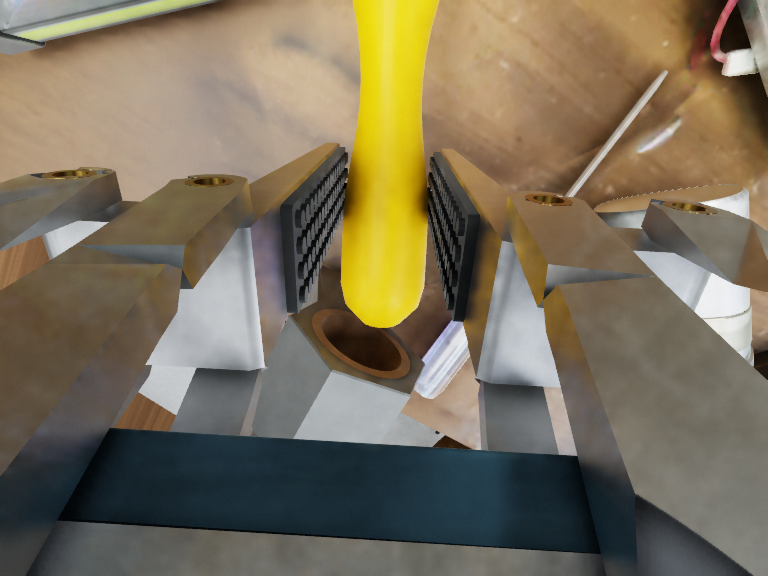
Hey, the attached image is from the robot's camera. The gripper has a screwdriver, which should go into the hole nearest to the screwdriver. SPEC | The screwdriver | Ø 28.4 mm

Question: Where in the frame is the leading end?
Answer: (381, 319)
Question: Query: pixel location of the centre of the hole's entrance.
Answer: (362, 340)
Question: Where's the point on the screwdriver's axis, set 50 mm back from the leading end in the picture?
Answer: (386, 173)
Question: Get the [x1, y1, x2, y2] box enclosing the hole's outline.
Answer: [321, 314, 401, 371]
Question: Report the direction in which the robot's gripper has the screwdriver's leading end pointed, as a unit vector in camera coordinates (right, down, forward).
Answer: [-0.03, 0.93, 0.36]
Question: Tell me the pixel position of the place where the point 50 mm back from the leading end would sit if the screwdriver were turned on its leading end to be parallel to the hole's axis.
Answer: (455, 192)
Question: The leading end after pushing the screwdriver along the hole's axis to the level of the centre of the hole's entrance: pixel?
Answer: (367, 342)
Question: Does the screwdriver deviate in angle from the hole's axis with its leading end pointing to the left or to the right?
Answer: right
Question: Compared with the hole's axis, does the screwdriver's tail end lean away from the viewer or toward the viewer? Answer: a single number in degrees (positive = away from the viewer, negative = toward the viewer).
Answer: -6
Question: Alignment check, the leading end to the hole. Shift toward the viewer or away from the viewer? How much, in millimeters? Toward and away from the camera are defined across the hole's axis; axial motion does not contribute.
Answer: toward, 0.8 mm
